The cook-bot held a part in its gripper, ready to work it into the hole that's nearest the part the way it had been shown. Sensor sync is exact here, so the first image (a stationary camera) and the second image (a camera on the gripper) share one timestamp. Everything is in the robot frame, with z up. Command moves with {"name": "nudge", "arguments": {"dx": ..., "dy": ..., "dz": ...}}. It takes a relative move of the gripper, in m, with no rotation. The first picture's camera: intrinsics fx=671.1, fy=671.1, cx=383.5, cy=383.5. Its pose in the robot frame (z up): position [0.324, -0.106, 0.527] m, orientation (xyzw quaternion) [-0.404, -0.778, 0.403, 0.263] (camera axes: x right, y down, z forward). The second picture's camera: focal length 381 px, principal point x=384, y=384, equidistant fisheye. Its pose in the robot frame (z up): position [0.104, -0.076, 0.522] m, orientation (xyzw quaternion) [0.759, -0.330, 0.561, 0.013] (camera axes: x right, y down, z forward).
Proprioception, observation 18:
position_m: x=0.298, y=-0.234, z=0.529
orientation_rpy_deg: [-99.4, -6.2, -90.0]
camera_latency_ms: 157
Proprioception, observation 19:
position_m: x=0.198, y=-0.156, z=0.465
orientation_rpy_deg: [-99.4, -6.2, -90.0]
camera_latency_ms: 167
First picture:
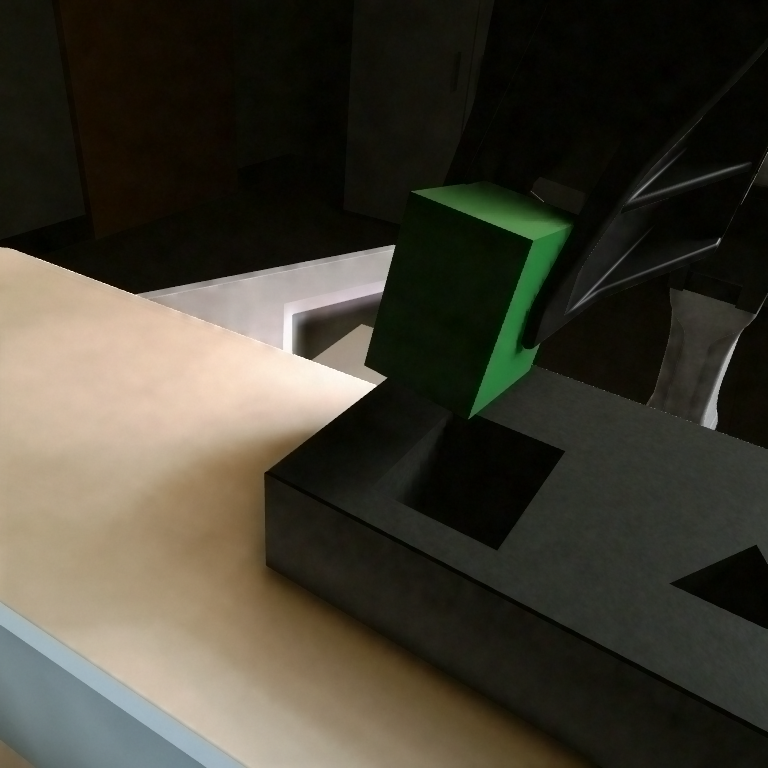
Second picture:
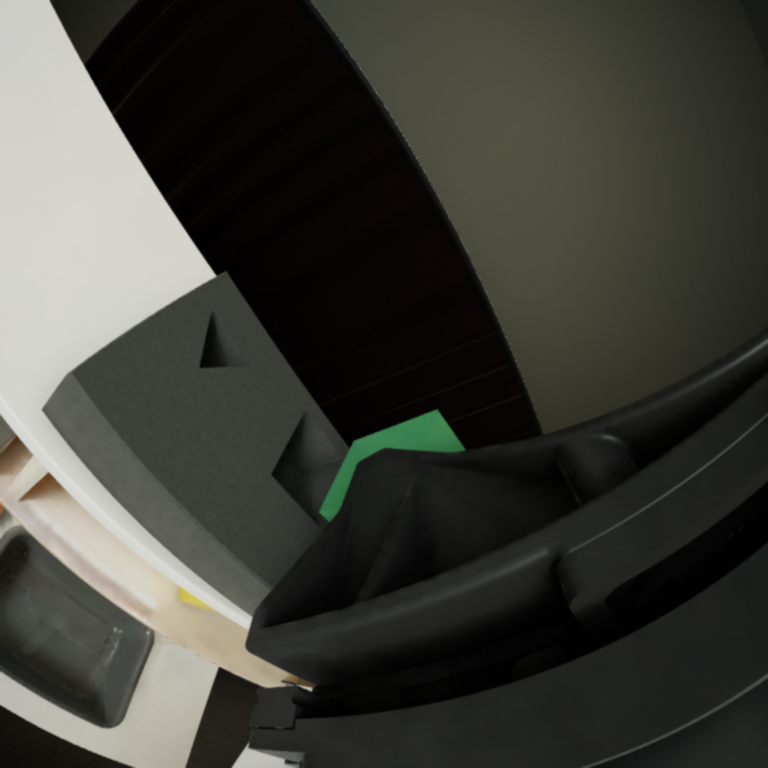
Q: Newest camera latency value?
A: 167 ms
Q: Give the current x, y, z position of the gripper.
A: x=0.198, y=-0.156, z=0.465
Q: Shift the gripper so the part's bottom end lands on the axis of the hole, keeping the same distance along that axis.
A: {"name": "nudge", "arguments": {"dx": 0.010, "dy": 0.013, "dz": 0.000}}
